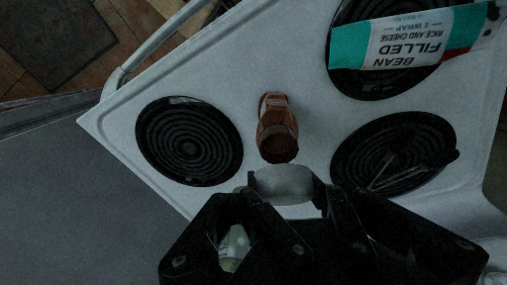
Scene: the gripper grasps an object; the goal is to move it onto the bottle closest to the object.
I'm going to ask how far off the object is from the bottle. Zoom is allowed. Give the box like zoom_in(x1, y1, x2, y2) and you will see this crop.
zoom_in(210, 90, 340, 220)
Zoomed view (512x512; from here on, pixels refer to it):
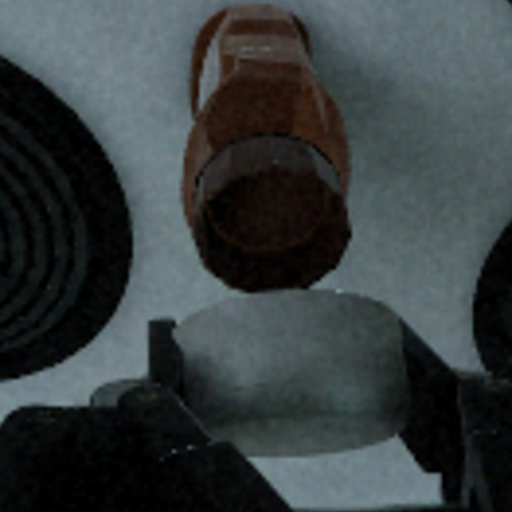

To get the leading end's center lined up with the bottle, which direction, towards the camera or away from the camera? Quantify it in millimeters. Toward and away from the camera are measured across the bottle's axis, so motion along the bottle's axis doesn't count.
0.3 mm away

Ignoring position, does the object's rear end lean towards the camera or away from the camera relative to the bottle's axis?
away

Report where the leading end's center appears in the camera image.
[282, 335]

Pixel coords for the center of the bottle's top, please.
[271, 235]

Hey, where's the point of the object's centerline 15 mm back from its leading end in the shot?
[289, 397]

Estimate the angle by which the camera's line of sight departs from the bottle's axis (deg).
33.9

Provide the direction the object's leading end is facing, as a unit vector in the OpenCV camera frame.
[-0.02, -0.84, 0.53]

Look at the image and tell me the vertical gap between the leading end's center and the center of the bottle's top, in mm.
44.0

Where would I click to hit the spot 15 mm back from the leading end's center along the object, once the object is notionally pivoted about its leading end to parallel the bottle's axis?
[288, 381]

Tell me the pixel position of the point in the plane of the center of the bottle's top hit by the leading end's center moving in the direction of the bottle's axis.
[269, 234]
